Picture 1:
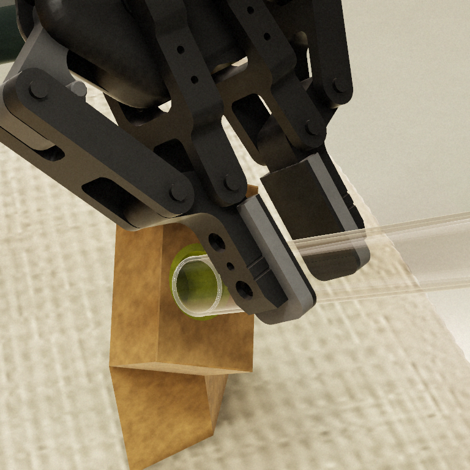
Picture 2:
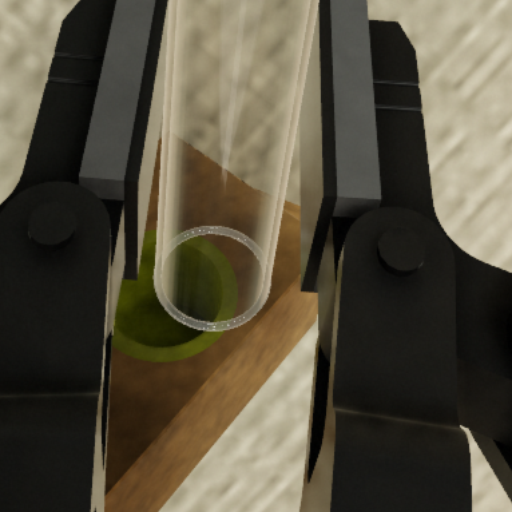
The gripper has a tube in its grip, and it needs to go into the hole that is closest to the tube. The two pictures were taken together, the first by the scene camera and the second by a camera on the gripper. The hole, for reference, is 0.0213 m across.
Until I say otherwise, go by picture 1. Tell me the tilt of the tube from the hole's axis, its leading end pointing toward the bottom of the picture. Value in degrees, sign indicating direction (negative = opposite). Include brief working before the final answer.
Leading end at (196, 286)
50 mm back along its center line: (294, 273)
If it were straight, that would be at (296, 270)
The difference has a component of 2.3 px toward the bottom of the picture
At about 3.3 px/mm, that's 2.3 / 3.3 = 0.7 mm
Its tail end leans asin(0.7 / 50) = 1° that way, so its leading end points toward the top of the picture
Answer: -1

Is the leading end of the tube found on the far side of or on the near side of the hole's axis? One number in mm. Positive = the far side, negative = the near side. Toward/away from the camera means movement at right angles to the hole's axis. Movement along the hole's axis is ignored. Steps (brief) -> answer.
Picture 1: leading end at (196, 286), hole at (200, 281)
Picture 2: leading end at (212, 278), hole at (164, 291)
Let g be the gap along the axis, d the offset away from picture 1's camera, and s the offset downward in picture 1
s ≈ 1.3 mm
In picture 1 it looks -1.7 mm out along the axis: 0.62 g + 0.79 d = -1.7
In picture 2 it looks 8.3 mm across the axis (right is positive): -0.89 d + 0.45 s = 8.3
Solving: g = 8.3 mm, d = -8.7 mm
Answer: -8.7

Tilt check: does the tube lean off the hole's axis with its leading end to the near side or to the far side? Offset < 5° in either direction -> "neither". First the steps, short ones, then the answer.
If it were straight, the tube would be seen about 38° from end-on
It's seen about 37° from end-on
Its tail end leans 38 - 37 = 1° to the near side, so its leading end points to the far side
Answer: neither
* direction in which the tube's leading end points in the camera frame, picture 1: [-0.62, 0.11, 0.78]
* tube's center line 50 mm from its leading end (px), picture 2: (235, 77)
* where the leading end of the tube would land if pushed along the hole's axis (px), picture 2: (210, 304)
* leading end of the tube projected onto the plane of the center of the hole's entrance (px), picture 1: (181, 288)

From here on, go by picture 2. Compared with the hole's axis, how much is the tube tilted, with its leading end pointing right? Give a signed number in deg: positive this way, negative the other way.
-1

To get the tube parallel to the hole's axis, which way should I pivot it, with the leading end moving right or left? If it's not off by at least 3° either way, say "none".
none
